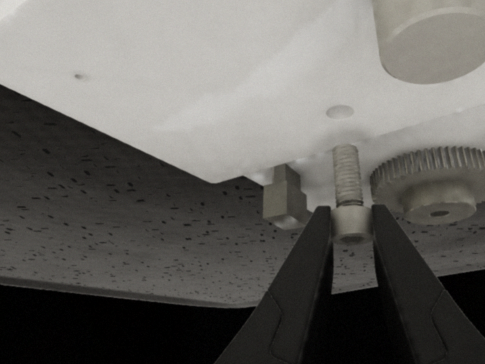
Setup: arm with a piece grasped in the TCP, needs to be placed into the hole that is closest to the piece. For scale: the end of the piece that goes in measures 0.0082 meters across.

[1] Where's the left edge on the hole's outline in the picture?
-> (326, 114)

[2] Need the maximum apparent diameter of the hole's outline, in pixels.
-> 28 px

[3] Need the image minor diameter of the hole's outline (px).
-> 14 px

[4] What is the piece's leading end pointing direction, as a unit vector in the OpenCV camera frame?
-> [-0.02, -0.86, 0.51]

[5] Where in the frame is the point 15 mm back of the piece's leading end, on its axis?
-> (348, 194)

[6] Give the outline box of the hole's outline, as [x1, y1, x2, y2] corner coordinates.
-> [326, 105, 353, 120]

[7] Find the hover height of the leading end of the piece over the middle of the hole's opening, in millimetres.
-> 12.6 mm

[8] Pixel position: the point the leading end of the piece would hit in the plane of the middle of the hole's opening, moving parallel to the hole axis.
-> (342, 115)

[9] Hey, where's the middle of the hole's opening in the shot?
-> (340, 113)

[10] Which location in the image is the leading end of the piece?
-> (345, 149)

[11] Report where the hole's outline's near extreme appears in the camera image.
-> (339, 105)

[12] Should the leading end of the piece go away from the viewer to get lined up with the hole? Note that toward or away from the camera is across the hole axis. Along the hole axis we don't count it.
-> no

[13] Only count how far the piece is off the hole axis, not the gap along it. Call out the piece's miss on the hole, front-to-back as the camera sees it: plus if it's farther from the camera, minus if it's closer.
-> +2.0 mm
